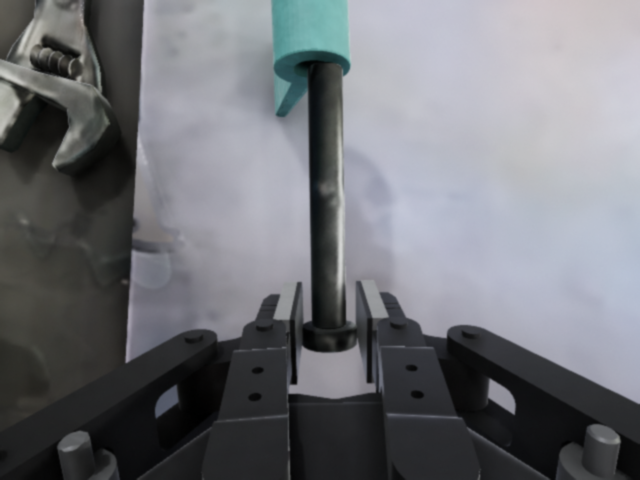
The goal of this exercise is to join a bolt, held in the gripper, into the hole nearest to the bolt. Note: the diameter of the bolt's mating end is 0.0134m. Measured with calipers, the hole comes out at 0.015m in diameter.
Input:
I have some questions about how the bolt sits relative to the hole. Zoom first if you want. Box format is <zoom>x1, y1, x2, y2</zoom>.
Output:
<zoom>250, 0, 430, 180</zoom>
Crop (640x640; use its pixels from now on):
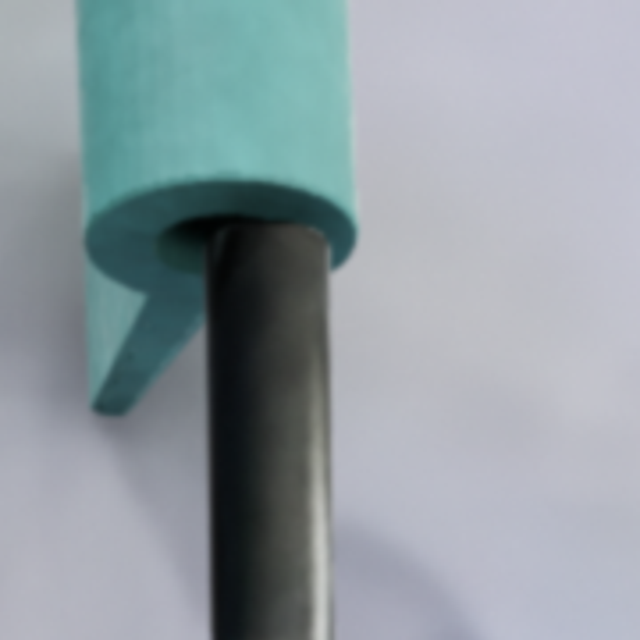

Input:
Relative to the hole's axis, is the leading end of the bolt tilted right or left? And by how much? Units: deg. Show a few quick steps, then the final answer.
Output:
Leading end at (266, 242)
30 mm back along its center line: (271, 527)
If it were straight, that would be at (277, 522)
The difference has a component of 6.6 px left
At about 9.4 px/mm, that's 6.6 / 9.4 = 0.7 mm
Its back end leans asin(0.7 / 30) = 1° that way, so its leading end points right
Answer: 1° right

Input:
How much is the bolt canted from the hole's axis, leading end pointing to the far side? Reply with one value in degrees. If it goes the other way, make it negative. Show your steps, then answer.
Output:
If it were straight, the bolt would be seen about 65° from end-on
It's seen about 70° from end-on
Its back end leans 70 - 65 = 5° to the far side, so its leading end points to the near side
Answer: -5

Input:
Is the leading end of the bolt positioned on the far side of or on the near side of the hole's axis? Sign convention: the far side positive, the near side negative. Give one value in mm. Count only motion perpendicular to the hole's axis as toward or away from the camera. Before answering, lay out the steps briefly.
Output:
Leading end at (266, 242), hole at (221, 246)
Gap along the axis ≈ 1.6 mm
Pushed straight in, it lands at (265, 227)
Its miss has a component of 16.8 px to the near side
Scale that way ≈ 4.25 px/mm
Offset = 16.8 / 4.25 = 4.0 mm
Answer: -4.0

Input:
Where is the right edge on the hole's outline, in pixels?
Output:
(291, 243)

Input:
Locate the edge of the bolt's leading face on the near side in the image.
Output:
(266, 217)

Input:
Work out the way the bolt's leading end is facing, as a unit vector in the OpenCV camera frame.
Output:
[-0.02, -1.00, -0.05]
